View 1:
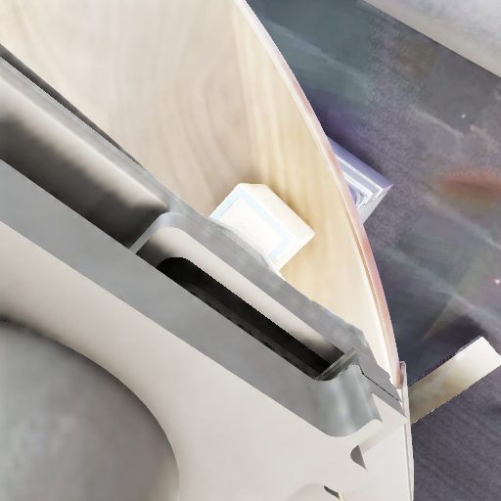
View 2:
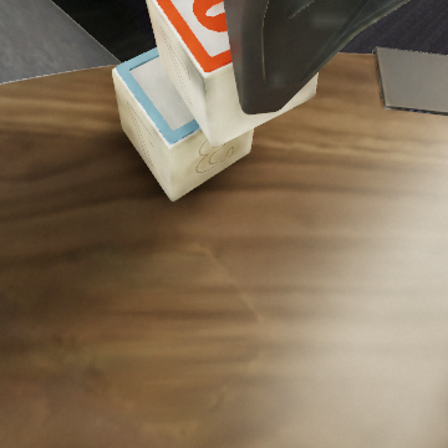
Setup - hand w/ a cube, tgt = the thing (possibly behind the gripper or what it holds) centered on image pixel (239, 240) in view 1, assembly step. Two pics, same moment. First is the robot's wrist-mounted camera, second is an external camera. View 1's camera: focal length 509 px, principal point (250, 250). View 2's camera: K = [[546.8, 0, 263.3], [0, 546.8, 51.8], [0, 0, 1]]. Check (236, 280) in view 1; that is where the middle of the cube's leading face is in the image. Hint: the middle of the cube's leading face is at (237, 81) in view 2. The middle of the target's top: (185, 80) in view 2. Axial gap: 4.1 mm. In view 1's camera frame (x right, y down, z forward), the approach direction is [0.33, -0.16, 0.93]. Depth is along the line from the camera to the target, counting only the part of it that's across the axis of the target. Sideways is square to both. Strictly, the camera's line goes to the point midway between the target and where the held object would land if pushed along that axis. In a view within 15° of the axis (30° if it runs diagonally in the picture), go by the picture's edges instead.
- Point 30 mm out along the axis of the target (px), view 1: (205, 254)
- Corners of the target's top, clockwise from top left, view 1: (238, 183), (295, 239), (241, 295), (188, 240)
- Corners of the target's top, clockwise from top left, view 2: (111, 65), (198, 27), (259, 94), (169, 144)
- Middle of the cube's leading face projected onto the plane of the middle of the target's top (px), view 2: (235, 90)
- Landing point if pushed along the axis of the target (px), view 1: (240, 277)
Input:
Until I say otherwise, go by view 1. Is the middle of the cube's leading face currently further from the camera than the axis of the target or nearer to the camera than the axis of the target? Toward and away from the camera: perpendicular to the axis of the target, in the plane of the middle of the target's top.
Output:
Further
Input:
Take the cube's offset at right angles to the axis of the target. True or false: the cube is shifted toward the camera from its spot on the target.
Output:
False
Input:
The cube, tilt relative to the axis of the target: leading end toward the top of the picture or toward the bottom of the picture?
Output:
Down
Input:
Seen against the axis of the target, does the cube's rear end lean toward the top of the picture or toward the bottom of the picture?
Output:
Up
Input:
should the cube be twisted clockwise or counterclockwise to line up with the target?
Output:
counterclockwise
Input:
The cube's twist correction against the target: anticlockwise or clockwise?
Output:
The twist correction is anticlockwise.
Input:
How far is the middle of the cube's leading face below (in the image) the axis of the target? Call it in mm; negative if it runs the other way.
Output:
12.0
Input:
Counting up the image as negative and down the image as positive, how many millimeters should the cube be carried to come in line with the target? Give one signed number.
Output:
-12.0 mm
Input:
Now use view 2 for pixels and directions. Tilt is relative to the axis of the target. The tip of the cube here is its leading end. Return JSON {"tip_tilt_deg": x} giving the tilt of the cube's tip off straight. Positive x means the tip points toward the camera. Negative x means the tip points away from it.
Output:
{"tip_tilt_deg": -2}
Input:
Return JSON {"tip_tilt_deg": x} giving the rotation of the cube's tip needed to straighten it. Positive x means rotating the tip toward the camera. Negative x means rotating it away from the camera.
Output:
{"tip_tilt_deg": 2}
